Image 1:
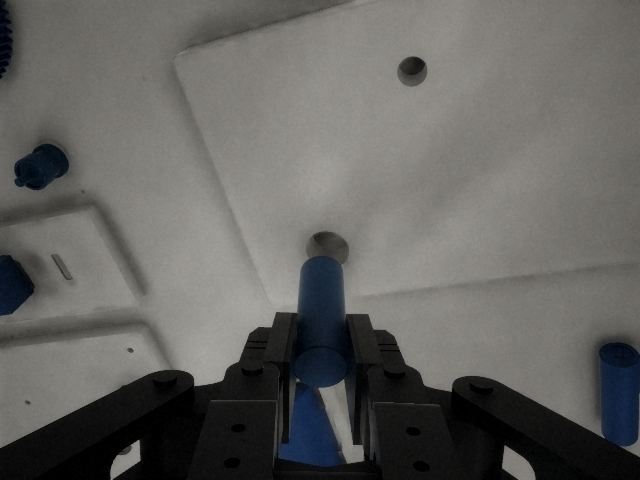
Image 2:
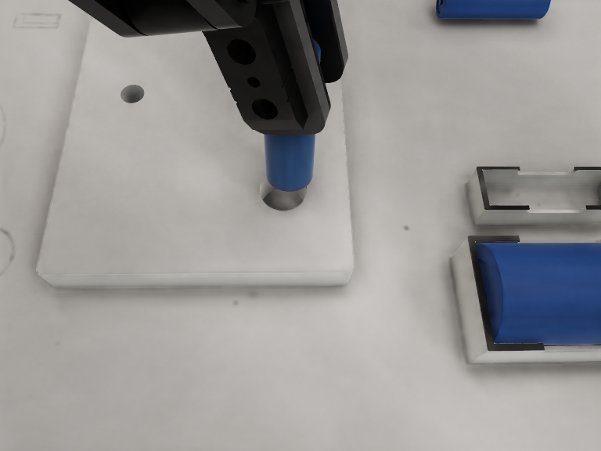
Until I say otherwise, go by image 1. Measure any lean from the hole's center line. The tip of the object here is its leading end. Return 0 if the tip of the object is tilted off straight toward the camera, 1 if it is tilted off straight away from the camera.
1

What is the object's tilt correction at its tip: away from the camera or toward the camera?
The tip needs 5° toward the camera.

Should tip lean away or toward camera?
toward

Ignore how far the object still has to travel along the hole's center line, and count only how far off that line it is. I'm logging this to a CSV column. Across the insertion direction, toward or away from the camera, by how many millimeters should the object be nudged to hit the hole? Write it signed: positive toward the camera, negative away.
2.3

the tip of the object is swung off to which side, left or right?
left

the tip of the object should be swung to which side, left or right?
right
